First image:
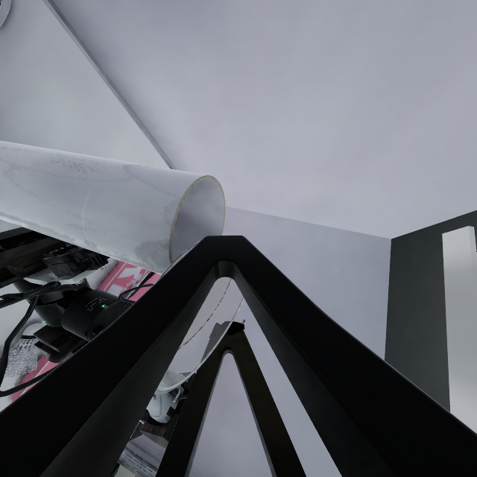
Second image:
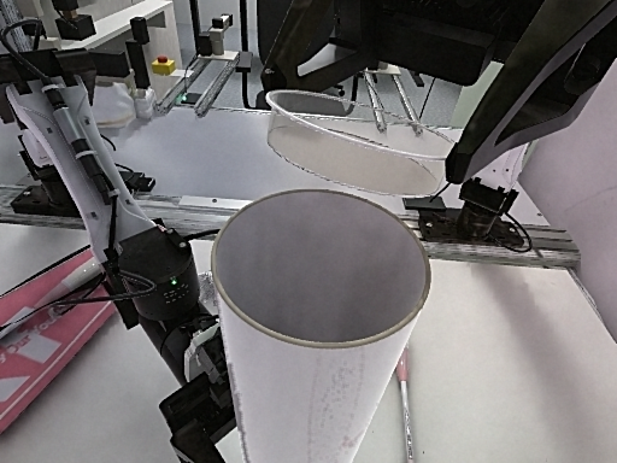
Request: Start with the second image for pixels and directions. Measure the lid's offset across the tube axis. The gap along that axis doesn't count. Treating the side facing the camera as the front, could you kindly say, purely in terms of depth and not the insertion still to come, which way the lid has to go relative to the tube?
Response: Toward the front
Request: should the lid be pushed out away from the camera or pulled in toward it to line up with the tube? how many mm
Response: pulled in toward the camera, 34.8 mm
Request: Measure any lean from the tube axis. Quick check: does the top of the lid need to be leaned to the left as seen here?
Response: Yes.
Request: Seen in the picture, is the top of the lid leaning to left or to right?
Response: right
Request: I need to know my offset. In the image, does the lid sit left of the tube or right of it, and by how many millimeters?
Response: Right of it, 5.2 mm
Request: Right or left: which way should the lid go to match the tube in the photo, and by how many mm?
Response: Left, 5.2 mm
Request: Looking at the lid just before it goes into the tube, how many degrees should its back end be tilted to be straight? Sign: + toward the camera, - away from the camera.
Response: +13°
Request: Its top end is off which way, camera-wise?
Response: Away from the camera.
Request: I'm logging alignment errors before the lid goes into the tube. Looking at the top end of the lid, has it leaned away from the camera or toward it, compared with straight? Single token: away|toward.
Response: away
